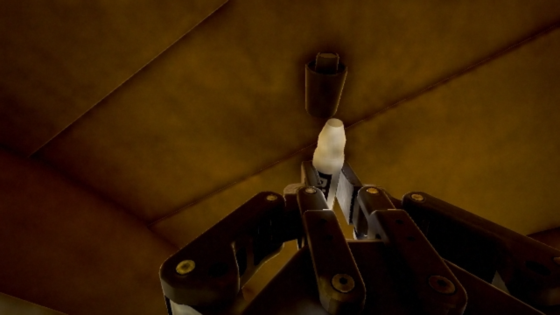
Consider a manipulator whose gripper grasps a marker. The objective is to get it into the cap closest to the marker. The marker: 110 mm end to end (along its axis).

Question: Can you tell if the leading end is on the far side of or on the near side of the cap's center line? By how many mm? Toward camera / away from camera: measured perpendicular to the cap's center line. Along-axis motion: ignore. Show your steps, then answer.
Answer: Leading end at (334, 122), cap at (320, 109)
Gap along the axis ≈ 5.3 mm
Pushed straight in, it lands at (336, 113)
Its miss has a component of 2.0 px to the near side
Scale that way ≈ 1.03 px/mm
Offset = 2.0 / 1.03 = 1.9 mm
Answer: Near side, 1.9 mm
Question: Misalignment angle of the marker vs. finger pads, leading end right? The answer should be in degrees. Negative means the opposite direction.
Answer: 0
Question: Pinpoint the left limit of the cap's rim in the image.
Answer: (306, 108)
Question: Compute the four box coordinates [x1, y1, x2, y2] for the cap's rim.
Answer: [306, 102, 335, 117]
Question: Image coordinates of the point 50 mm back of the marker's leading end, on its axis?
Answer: (322, 188)
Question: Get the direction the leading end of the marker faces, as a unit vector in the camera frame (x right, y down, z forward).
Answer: [0.02, -0.75, -0.66]
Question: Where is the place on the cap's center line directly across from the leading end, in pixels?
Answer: (319, 118)
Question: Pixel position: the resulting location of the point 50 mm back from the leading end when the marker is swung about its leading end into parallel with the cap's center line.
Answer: (323, 189)
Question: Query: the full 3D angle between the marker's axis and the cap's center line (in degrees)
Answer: 1 degree
